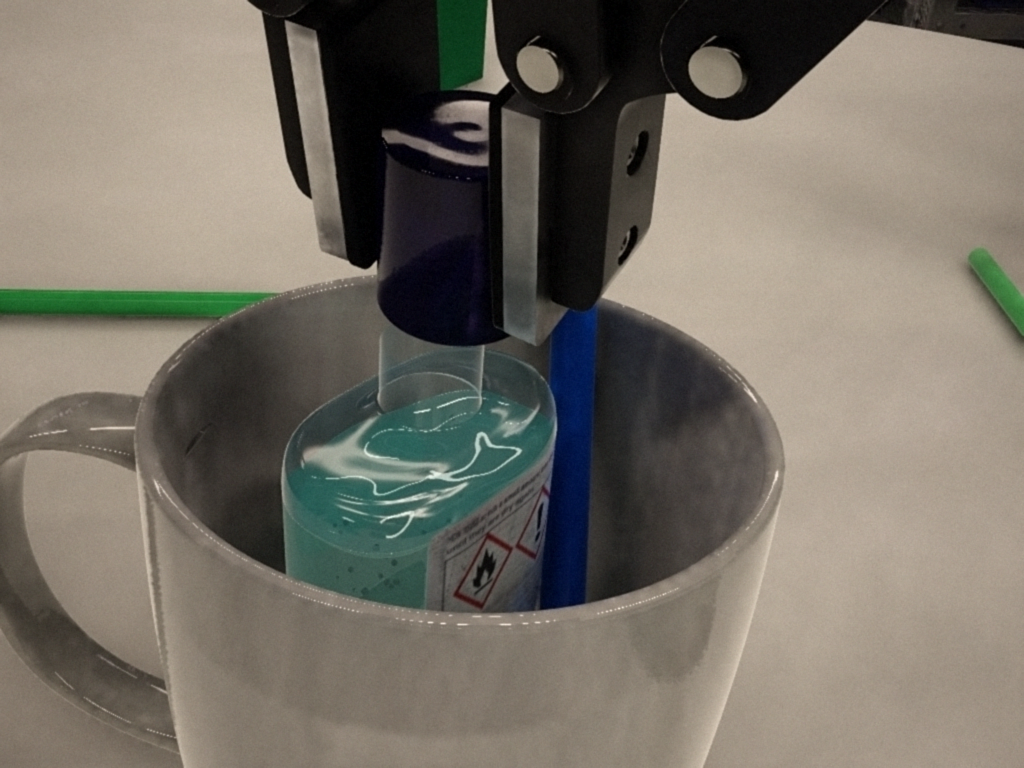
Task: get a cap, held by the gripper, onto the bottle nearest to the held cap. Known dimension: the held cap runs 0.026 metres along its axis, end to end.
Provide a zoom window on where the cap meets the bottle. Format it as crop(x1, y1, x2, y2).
crop(250, 120, 740, 610)
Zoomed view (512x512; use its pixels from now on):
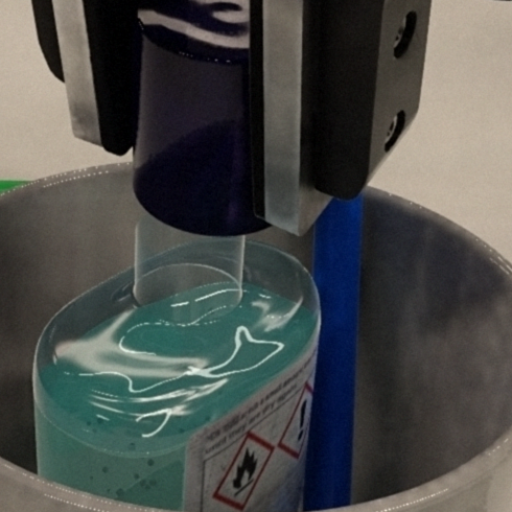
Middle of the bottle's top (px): (186, 290)
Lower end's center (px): (216, 185)
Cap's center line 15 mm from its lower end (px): (222, 90)
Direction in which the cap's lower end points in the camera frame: [-0.08, 0.75, 0.65]
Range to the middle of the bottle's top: 17.7 cm
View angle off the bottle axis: 58°
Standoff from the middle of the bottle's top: 0.0173 m
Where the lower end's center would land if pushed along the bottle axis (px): (209, 294)
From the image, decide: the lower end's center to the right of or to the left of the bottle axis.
Right
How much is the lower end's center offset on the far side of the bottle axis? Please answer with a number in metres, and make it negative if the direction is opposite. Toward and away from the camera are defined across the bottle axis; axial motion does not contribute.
-0.0007
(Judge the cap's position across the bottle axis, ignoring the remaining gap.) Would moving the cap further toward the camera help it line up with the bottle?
No
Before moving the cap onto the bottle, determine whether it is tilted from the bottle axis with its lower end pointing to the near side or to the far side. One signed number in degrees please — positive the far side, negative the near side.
9
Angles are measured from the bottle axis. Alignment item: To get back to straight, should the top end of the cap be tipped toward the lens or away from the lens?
The top end should be tipped 9° away from the lens.
